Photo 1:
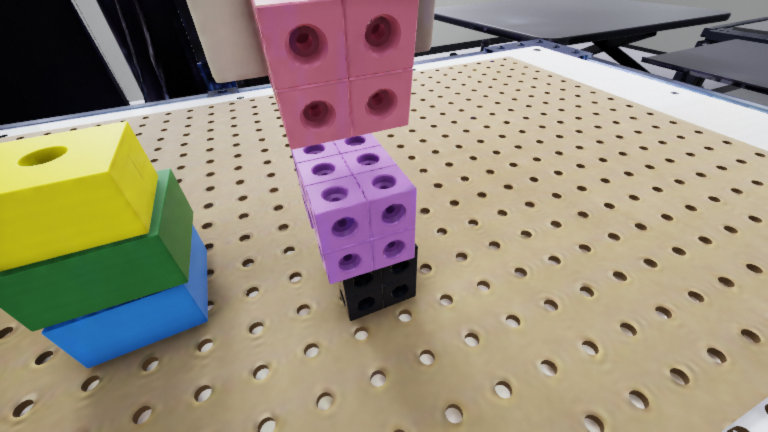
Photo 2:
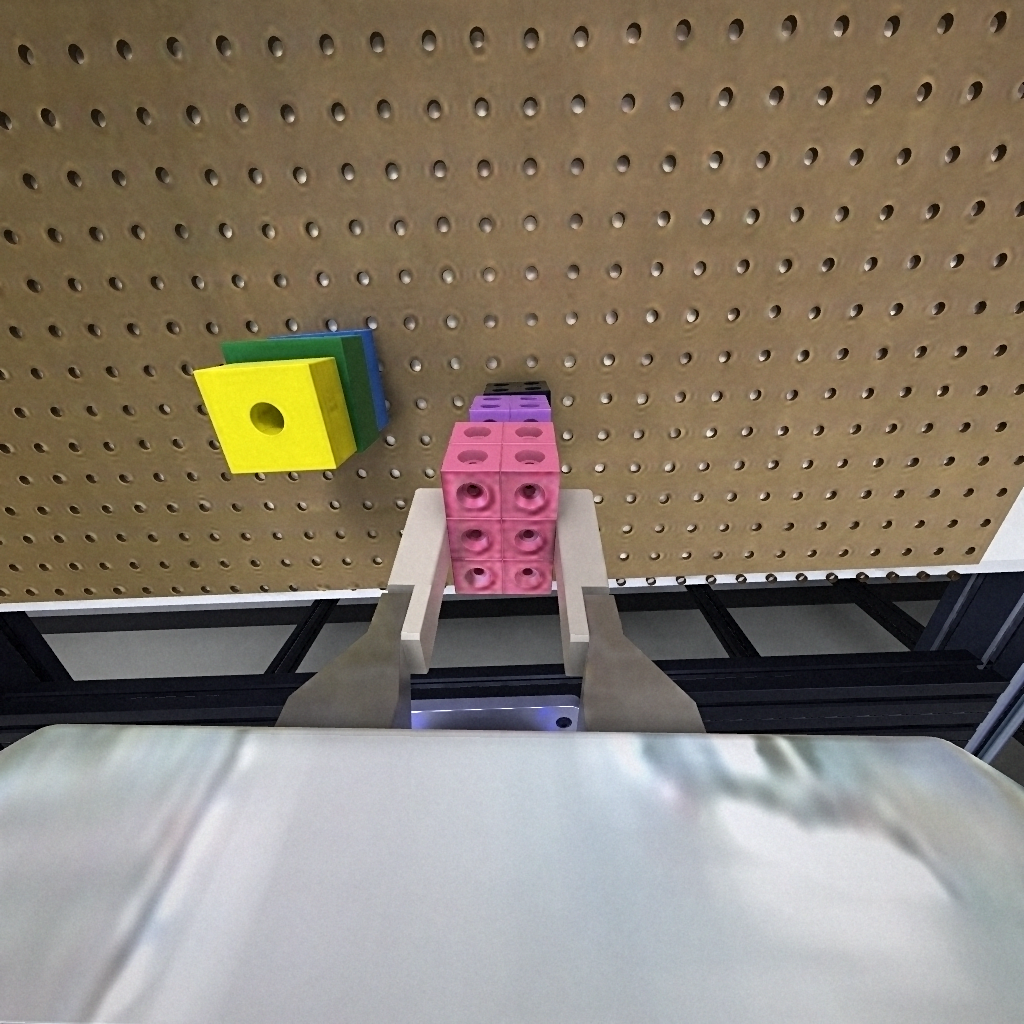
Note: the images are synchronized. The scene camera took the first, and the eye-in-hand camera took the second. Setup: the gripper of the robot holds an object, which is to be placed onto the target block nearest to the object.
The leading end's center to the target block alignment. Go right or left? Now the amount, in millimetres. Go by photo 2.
2.5 mm right

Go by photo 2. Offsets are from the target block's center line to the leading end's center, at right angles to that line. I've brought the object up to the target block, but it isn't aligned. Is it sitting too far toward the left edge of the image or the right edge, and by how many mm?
The left edge, 2.5 mm

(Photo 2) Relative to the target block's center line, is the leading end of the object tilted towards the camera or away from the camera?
Towards

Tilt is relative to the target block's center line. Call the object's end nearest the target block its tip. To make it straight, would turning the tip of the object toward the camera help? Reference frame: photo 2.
No

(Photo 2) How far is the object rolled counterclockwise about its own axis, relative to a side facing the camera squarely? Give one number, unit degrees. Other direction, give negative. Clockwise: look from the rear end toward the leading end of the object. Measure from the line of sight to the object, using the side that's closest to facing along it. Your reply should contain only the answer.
4

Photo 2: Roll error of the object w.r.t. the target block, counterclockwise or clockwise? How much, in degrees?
1 degree clockwise

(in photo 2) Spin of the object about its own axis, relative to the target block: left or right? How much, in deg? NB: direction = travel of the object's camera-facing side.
1 degree right

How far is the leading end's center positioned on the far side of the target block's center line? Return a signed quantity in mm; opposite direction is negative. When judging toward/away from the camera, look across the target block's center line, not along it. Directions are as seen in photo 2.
-2.5
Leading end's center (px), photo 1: [329, 93]
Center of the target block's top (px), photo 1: [346, 163]
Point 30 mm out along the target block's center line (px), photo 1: [337, 95]
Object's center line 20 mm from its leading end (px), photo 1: [322, 37]
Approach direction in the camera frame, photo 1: [0.04, 0.77, 0.64]
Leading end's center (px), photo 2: [505, 483]
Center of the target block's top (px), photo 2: [510, 466]
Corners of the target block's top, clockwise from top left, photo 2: [467, 409], [551, 408], [548, 516], [474, 517]
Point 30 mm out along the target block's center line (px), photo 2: [510, 488]
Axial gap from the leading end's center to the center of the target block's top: 30.5 mm
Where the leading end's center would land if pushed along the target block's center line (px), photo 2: [506, 461]
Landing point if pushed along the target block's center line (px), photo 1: [339, 162]
